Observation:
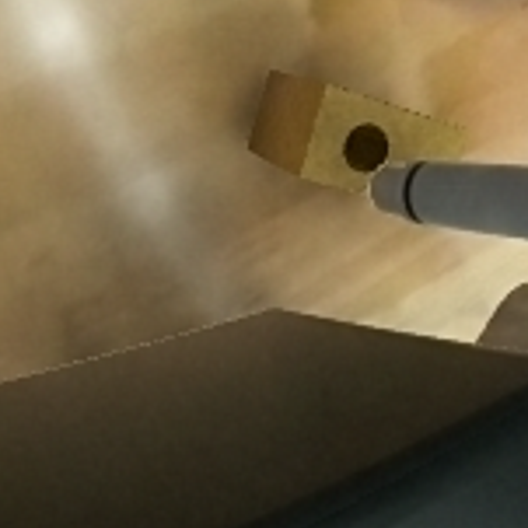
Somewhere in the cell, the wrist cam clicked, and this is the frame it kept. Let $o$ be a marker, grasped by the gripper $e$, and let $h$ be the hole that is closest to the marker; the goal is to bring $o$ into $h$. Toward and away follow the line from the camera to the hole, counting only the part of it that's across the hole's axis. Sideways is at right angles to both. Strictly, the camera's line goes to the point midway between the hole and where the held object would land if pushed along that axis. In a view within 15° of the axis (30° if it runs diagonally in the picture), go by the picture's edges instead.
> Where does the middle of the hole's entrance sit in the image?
[366, 148]

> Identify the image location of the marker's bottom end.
[363, 187]

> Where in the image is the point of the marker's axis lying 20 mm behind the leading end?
[442, 194]

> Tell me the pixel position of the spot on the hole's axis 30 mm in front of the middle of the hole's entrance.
[455, 179]

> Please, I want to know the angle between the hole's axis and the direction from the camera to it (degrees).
29

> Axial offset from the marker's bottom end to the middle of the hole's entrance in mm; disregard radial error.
8.0 mm

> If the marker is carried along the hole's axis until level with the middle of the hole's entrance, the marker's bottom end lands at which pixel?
[344, 178]

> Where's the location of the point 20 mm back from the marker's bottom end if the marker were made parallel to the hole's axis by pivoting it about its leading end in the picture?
[422, 213]

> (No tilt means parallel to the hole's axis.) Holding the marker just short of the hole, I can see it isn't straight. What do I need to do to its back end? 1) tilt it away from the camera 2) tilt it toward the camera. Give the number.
2

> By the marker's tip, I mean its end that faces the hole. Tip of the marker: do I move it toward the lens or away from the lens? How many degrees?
Away from the lens, 7°

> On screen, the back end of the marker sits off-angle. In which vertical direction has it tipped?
Up

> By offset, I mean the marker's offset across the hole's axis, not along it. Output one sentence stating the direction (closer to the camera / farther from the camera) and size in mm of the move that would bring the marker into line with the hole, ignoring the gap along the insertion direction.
Move it 2.1 mm farther from the camera.

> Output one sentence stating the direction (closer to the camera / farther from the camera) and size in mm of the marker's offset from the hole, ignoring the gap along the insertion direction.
The marker is 2.1 mm closer to the camera.

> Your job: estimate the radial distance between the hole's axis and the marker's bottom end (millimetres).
7.0
